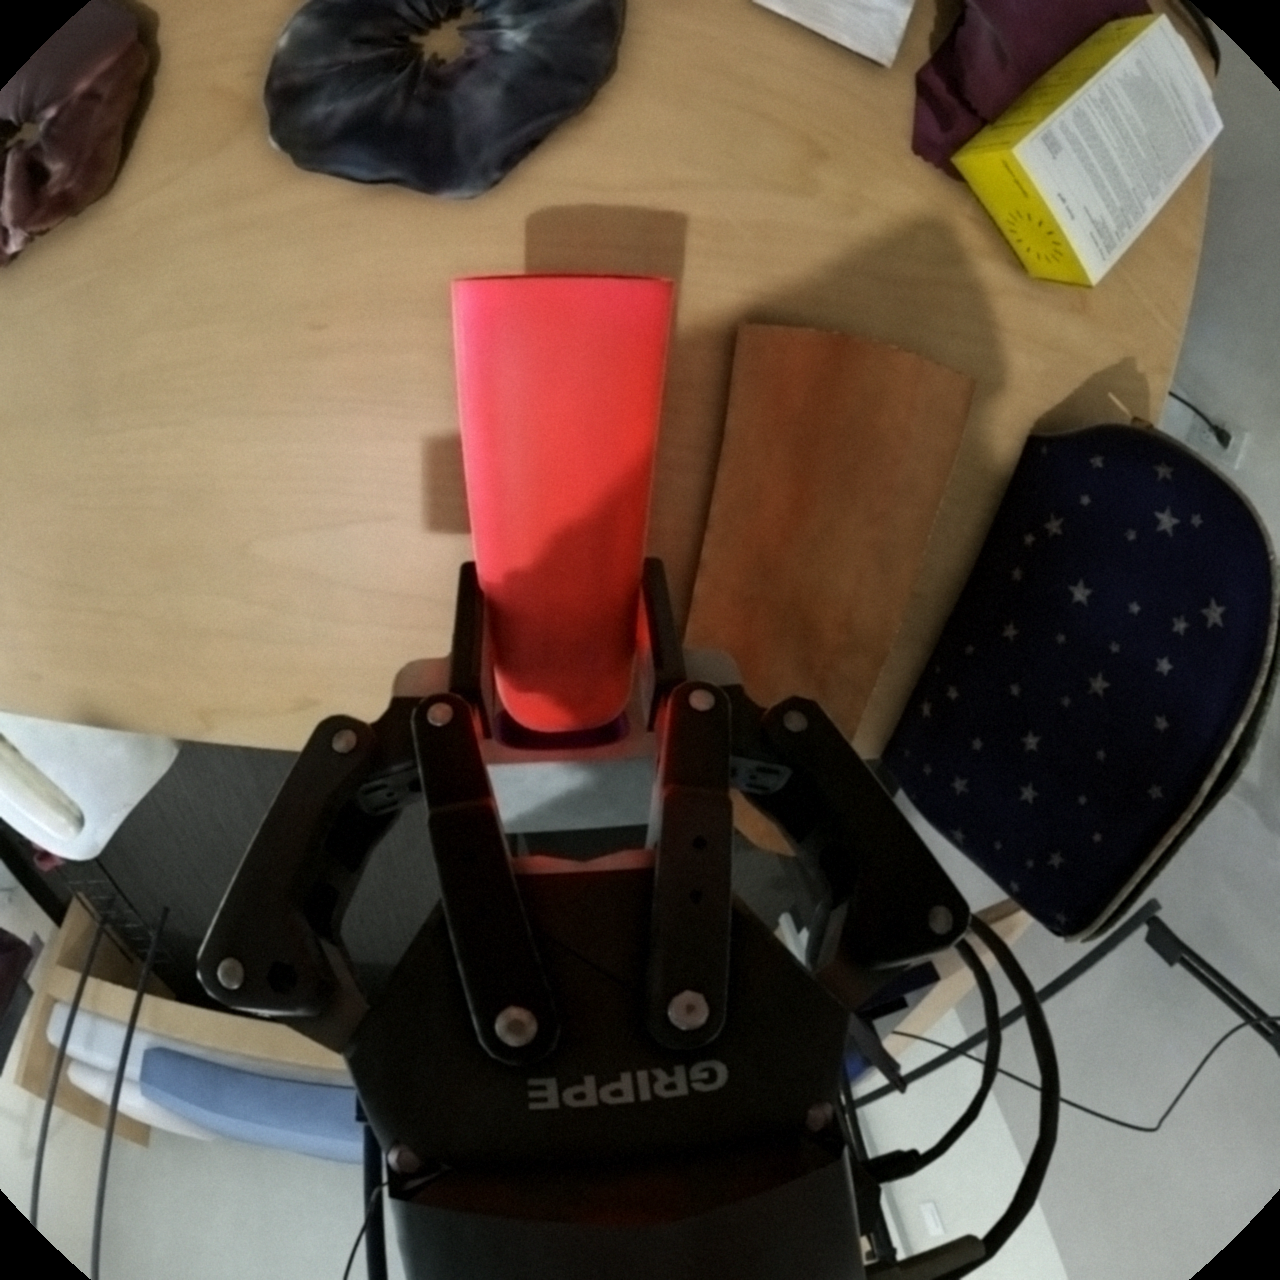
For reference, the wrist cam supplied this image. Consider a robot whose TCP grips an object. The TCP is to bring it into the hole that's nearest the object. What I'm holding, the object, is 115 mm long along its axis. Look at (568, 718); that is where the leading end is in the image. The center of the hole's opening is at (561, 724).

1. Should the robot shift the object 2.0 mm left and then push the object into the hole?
Not yet. Tilt the object's rear end 4 deg away from the camera, pivoting on its leading end. Then make that move, and push it straight in.
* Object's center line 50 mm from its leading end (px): (564, 566)
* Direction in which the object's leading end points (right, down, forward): [-0.06, 0.79, 0.61]
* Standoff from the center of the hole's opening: 2.4 mm
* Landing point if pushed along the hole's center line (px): (568, 724)
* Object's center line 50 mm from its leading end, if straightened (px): (570, 559)
